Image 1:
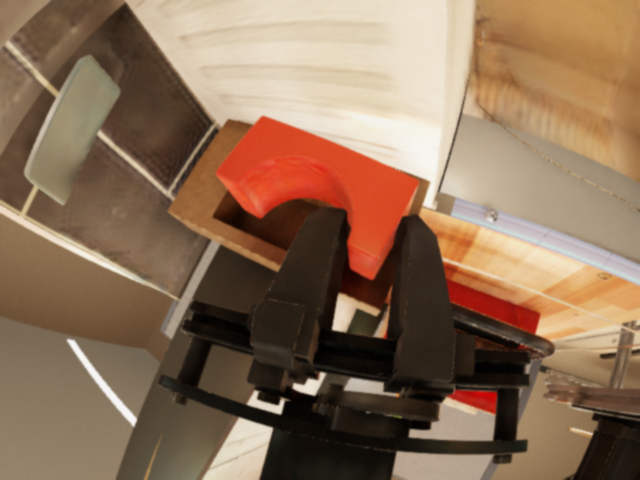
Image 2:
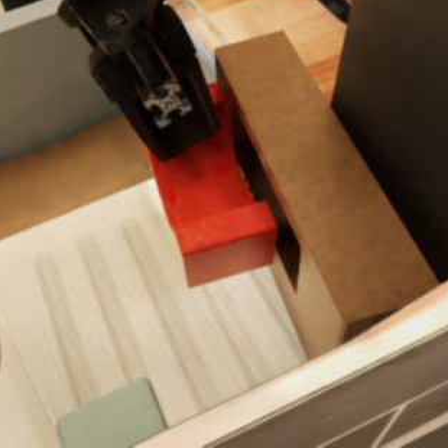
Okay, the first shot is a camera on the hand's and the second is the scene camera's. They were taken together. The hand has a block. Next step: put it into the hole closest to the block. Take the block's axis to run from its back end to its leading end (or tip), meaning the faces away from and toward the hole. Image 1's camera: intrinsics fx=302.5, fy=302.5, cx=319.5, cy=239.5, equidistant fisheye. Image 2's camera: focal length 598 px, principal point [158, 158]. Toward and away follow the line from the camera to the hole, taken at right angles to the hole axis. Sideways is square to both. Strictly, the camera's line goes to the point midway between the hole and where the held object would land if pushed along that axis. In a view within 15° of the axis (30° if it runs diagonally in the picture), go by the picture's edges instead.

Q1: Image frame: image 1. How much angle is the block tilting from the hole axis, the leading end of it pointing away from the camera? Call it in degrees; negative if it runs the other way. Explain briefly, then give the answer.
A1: If it were straight, the block would be seen about 25° from end-on
It's seen about 25° from end-on
Its back end leans 25 - 25 = 0°
So: 0
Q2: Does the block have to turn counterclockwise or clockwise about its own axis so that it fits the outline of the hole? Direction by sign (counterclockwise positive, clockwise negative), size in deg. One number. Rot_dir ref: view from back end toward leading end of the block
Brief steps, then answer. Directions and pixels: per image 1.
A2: Across its leading end, its midline runs from [302, 243] to [339, 185]
Matched to the hole, that would run from [306, 244] to [336, 184]
So it's rolled about 6° clockwise
So: 6
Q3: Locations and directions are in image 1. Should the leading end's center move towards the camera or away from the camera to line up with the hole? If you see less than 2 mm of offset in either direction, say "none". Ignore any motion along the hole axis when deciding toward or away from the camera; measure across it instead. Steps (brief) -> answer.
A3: Image 1: leading end at [321, 213], hole at [286, 212]
Image 2: leading end at [244, 170], hole at [262, 192]
Let g be the gap along the axis, d the offset away from image 1's camera, and s the offset to the right in image 1
s ≈ 13.1 mm
In image 1 it looks -6.9 mm out along the axis: 0.46 g + 0.88 d - 0.1 s = -6.9
In image 2 it looks 3.8 mm out along the axis: 0.98 g + 0.03 d + 0.2 s = 3.8
Solving: g = 1.4 mm, d = -7.1 mm
So: away
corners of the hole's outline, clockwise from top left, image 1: [244, 163], [370, 209], [340, 274], [211, 217]
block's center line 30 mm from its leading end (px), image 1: [310, 173]
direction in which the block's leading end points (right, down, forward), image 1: [0.12, 0.33, 0.94]
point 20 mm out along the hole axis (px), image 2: [203, 209]
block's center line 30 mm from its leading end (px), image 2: [161, 194]
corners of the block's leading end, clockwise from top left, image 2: [216, 80], [278, 227], [273, 265], [218, 127]
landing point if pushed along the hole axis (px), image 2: [248, 169]
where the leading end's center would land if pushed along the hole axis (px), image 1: [322, 214]
